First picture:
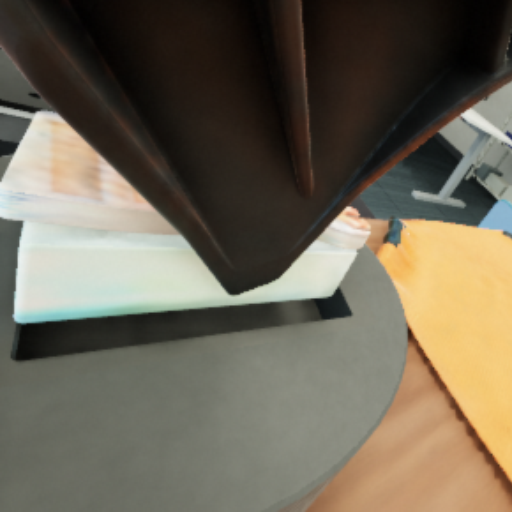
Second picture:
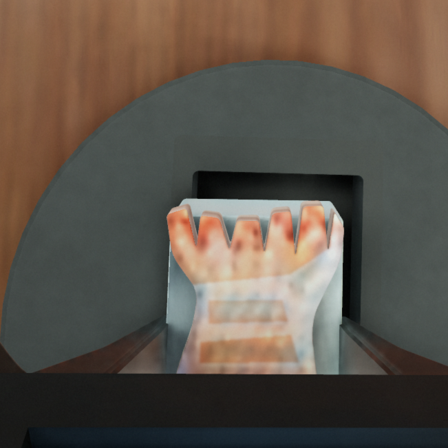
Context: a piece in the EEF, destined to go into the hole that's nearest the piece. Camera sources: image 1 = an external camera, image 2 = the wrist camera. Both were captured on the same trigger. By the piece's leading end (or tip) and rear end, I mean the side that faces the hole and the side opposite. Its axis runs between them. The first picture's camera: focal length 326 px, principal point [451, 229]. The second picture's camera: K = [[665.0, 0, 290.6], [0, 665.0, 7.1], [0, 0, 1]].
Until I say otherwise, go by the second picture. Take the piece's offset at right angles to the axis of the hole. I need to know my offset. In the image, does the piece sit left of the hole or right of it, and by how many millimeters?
Left of it, 4.8 mm
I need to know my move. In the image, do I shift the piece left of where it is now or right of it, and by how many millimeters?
Right of it, 4.8 mm
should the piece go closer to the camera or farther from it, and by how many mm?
closer to the camera, 2.9 mm
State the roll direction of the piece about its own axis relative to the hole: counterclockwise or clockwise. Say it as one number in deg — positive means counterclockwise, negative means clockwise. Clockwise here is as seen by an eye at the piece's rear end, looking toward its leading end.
0.6
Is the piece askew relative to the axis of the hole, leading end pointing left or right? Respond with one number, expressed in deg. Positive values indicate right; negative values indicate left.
0.4
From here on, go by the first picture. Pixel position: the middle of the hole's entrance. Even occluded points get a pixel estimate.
[222, 275]
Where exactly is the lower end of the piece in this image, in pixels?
[208, 261]
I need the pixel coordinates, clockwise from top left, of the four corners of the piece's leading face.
[33, 209], [299, 230], [332, 298], [12, 327]
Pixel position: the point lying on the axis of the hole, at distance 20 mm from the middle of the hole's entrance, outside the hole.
[243, 225]
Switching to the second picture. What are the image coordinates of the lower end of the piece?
[253, 344]
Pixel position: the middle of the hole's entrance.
[273, 328]
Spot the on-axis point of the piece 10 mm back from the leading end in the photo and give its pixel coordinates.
[253, 361]
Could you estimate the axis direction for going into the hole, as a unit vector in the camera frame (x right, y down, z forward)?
[-0.06, 0.12, 0.99]
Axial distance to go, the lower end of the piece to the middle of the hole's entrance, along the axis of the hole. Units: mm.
1.2 mm
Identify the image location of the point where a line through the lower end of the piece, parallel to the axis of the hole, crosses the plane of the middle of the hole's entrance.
[253, 342]
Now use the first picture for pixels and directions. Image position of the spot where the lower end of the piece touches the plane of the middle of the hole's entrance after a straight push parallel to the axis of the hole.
[207, 264]
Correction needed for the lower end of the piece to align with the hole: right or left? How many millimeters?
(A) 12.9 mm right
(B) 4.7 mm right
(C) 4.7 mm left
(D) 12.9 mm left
B
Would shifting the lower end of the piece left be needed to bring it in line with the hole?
no
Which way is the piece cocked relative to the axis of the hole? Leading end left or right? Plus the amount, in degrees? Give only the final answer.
right, 0.2°
